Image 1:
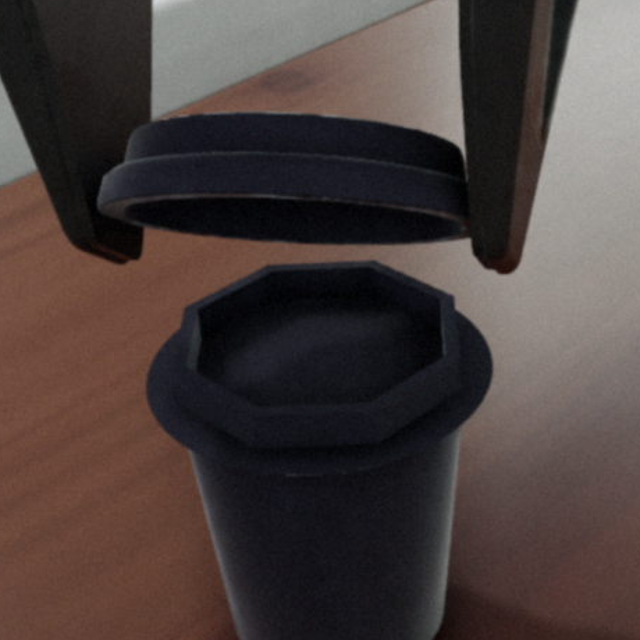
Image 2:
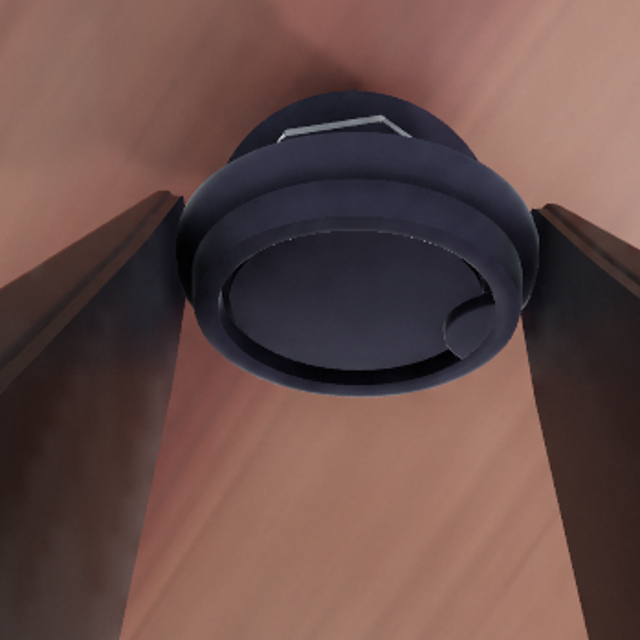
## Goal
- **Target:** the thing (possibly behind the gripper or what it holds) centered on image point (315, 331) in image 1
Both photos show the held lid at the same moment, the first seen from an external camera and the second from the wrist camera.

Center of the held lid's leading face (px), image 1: [294, 222]
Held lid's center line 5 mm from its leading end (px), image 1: [297, 169]
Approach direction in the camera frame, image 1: [0.04, 0.85, 0.53]
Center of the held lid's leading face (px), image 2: [354, 253]
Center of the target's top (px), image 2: [354, 246]
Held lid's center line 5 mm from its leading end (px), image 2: [355, 297]
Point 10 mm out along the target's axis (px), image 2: [354, 277]
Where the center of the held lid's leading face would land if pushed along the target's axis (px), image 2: [354, 210]
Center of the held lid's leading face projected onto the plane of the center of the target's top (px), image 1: [306, 354]

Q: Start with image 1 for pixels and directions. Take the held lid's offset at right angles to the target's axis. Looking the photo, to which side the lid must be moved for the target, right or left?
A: Right

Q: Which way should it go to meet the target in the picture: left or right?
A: Right

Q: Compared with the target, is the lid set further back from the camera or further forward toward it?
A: Further forward

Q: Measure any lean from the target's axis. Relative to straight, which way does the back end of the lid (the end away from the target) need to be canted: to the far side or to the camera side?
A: Camera side

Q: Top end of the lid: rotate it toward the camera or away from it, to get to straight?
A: Toward

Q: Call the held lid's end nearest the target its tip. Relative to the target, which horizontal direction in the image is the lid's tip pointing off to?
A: Left

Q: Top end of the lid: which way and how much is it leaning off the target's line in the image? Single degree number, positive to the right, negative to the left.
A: 7°

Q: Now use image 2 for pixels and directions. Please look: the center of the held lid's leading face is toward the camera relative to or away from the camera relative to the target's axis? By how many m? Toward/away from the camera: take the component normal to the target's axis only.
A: Toward, 0.004 m

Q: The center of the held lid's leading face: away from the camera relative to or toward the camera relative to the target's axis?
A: Toward

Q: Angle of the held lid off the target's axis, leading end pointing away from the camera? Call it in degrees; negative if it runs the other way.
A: -35
